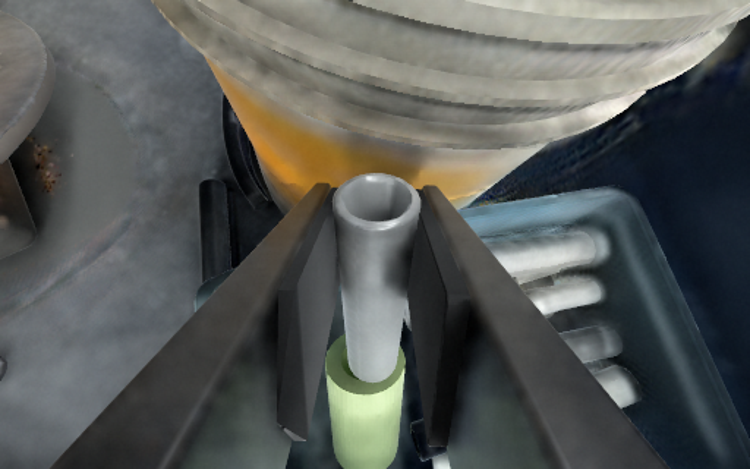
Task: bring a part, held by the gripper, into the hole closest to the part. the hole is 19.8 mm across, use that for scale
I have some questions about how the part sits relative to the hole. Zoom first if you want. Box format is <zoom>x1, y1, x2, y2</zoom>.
<zoom>260, 179, 550, 469</zoom>
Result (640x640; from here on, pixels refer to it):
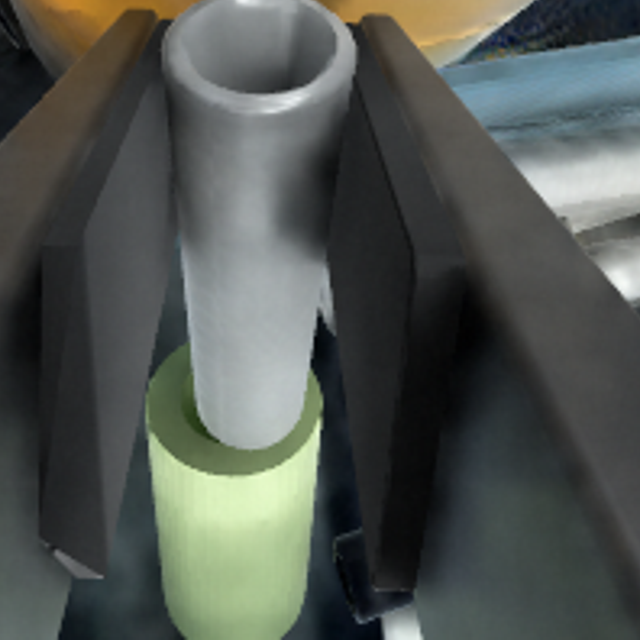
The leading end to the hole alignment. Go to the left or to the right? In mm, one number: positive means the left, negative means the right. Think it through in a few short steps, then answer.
Leading end at (249, 396), hole at (234, 396)
Gap along the axis ≈ 5.2 mm
Pushed straight in, it lands at (249, 415)
Its miss has a component of 15.6 px to the right
Scale that way ≈ 5.48 px/mm
Offset = 15.6 / 5.48 = 2.8 mm
Final answer: +2.8
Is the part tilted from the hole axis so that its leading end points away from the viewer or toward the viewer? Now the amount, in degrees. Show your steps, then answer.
If it were straight, the part would be seen about 38° from end-on
It's seen about 23° from end-on
Its rear end leans 38 - 23 = 15° toward the viewer, so its leading end points away from the viewer
Final answer: 15° away
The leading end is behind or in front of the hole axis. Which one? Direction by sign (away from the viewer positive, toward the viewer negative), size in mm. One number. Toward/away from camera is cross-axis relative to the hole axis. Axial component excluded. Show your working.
Leading end at (249, 396), hole at (234, 396)
Gap along the axis ≈ 5.2 mm
Pushed straight in, it lands at (249, 415)
Its miss has a component of 19.0 px toward the viewer
Scale that way ≈ 4.65 px/mm
Offset = 19.0 / 4.65 = 4.1 mm
Final answer: -4.1
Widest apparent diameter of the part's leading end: 108 px
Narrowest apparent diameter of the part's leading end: 105 px
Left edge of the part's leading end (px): (195, 396)
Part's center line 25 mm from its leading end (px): (251, 326)
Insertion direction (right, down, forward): [-0.01, 0.86, 0.52]
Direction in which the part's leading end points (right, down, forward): [-0.02, 0.69, 0.72]
